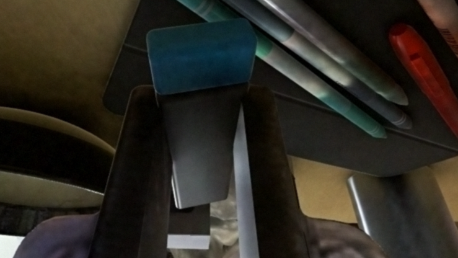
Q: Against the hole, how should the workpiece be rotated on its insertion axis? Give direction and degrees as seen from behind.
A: Clockwise 12.7°
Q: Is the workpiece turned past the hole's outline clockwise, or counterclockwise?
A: counterclockwise
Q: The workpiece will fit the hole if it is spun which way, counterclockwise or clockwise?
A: clockwise
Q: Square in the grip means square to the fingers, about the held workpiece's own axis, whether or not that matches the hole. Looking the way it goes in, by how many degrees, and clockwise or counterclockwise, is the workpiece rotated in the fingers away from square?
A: It's rotated 13.3° counterclockwise away from square.
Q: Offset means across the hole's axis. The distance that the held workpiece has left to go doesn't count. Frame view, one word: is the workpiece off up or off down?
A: down
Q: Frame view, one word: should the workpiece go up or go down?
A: up
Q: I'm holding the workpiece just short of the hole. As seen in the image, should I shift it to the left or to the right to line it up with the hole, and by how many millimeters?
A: To the left, 14.4 mm
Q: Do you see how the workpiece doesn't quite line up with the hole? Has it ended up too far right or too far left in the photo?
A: It's ended up too far right.
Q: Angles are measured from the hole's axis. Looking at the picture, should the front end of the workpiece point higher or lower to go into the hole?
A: higher
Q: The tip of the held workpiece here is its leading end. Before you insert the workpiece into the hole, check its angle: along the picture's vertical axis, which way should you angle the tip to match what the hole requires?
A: Up
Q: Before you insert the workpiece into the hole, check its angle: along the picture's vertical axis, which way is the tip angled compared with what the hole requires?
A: Down
